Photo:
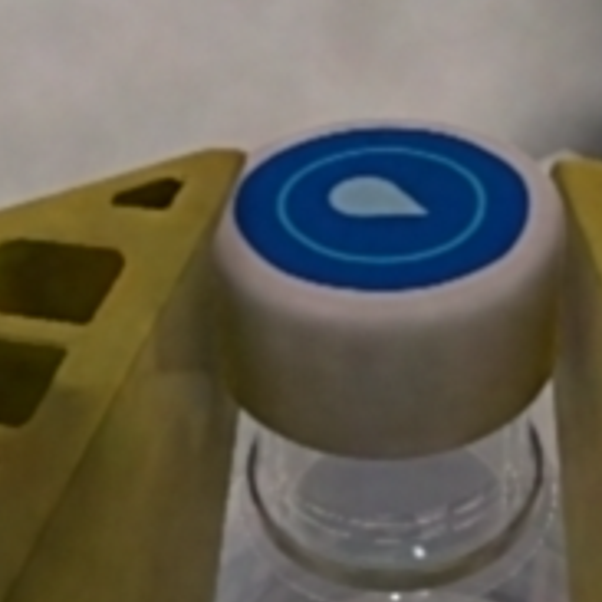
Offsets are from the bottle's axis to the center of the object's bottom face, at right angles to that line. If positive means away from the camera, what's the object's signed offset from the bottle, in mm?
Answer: -2 mm
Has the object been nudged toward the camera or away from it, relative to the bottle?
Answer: Toward it
